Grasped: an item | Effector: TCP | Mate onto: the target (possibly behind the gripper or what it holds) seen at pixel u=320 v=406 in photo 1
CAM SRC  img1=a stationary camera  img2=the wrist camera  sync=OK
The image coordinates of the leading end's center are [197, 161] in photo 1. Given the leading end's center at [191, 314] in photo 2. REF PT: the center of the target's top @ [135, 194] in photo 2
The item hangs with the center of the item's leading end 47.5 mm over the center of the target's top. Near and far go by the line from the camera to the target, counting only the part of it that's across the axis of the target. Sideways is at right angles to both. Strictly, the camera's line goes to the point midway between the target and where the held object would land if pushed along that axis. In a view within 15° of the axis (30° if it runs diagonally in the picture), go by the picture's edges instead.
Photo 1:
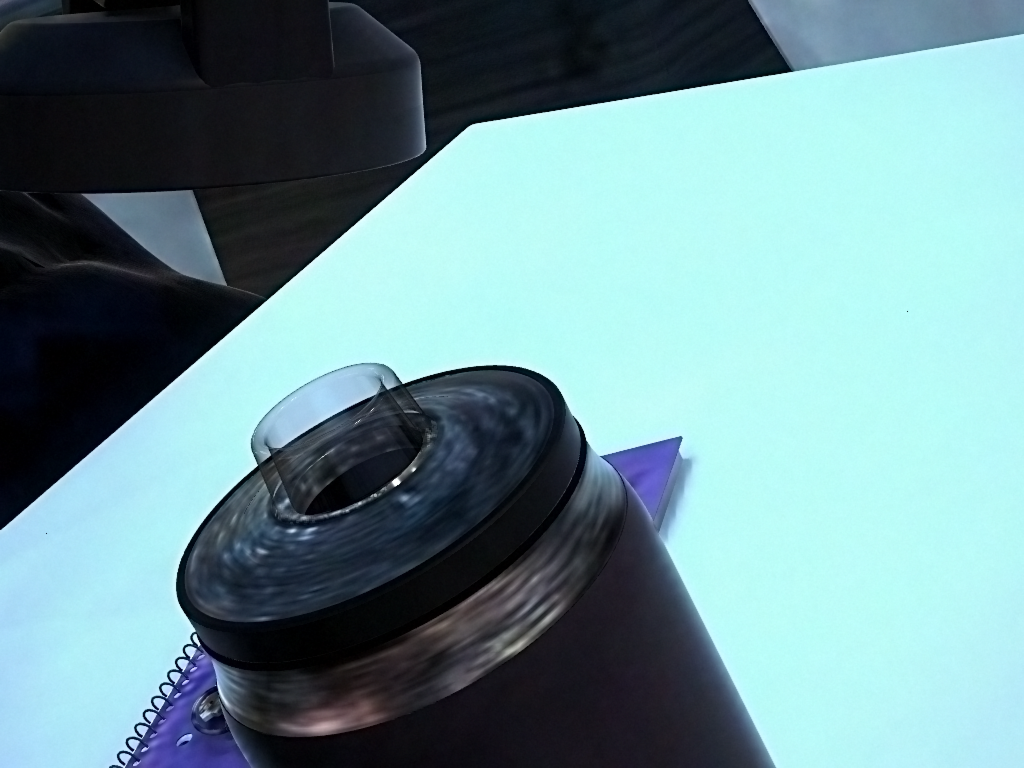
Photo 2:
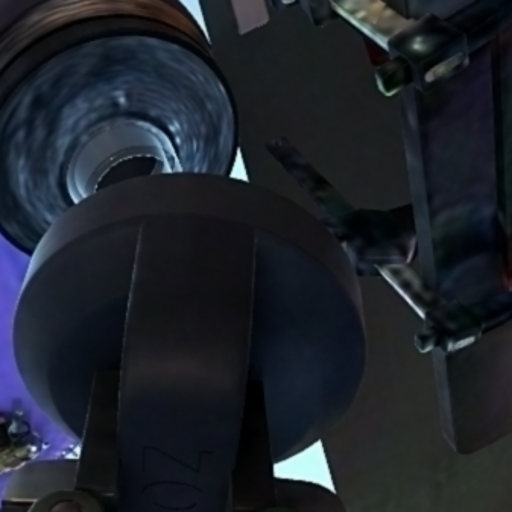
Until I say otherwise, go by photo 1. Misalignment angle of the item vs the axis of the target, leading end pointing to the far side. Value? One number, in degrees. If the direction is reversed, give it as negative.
-6.6
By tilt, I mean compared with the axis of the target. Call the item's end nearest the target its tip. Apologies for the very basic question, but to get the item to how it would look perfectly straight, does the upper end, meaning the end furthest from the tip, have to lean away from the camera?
No
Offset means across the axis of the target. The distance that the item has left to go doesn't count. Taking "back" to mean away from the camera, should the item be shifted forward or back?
forward
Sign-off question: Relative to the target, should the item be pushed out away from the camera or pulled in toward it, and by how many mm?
In toward the camera, 2 mm
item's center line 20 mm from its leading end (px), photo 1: [187, 38]
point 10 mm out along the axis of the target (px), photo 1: [293, 359]
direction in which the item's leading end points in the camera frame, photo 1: [0.05, 0.97, 0.23]
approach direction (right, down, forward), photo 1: [0.42, 0.81, 0.40]
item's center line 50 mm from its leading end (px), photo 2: [173, 496]
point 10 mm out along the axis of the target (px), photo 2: [148, 214]
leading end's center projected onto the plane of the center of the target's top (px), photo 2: [125, 201]
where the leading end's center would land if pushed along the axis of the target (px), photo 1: [329, 395]
